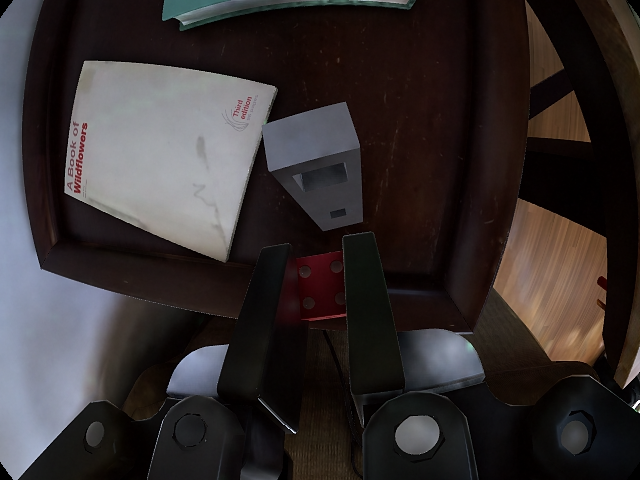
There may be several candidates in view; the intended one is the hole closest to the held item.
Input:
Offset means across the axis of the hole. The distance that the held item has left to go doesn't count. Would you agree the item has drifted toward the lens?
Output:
Yes
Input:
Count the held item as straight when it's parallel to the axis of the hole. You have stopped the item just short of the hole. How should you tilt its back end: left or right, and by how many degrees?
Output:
Right, 4.1°
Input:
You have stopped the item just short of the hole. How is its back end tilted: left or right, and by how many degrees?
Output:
Left, 4.1°
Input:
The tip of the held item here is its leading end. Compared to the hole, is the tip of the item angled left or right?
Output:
Right.
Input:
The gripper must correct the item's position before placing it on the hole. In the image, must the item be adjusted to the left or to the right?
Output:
To the right
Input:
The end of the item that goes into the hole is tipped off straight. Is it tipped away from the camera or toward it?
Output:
away
